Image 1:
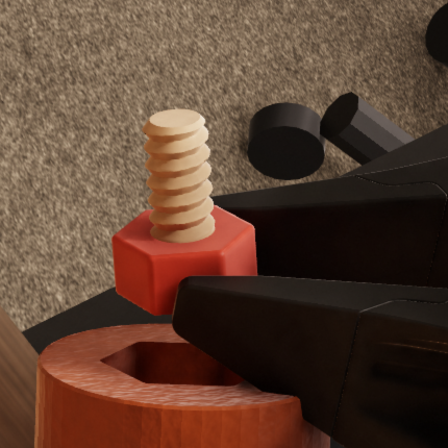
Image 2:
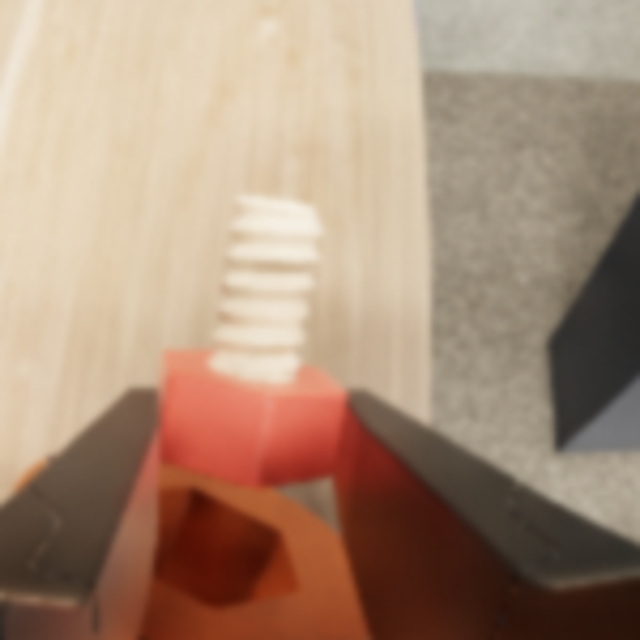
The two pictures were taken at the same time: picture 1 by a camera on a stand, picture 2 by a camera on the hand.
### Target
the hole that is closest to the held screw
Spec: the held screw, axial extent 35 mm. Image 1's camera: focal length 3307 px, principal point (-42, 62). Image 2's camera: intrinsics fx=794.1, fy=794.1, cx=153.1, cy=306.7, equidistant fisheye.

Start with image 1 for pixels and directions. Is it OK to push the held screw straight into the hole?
No. Swing the held screw's rear end 6° right and 9° away from the camera, pivoting on its leading end. Then guide it straight in.
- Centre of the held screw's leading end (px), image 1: (186, 288)
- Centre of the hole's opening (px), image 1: (185, 363)
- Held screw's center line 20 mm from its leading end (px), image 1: (179, 192)
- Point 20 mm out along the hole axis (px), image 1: (189, 262)
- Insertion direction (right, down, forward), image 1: [-0.03, 0.98, 0.20]
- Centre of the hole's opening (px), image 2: (201, 540)
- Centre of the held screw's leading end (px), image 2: (237, 453)
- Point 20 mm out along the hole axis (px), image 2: (248, 421)
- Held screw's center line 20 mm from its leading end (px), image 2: (262, 313)
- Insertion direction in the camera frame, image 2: [-0.30, 0.92, 0.25]
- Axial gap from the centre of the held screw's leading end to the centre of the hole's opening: 14.8 mm
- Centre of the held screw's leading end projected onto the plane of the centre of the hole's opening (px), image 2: (203, 540)
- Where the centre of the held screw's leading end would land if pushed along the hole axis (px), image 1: (183, 362)
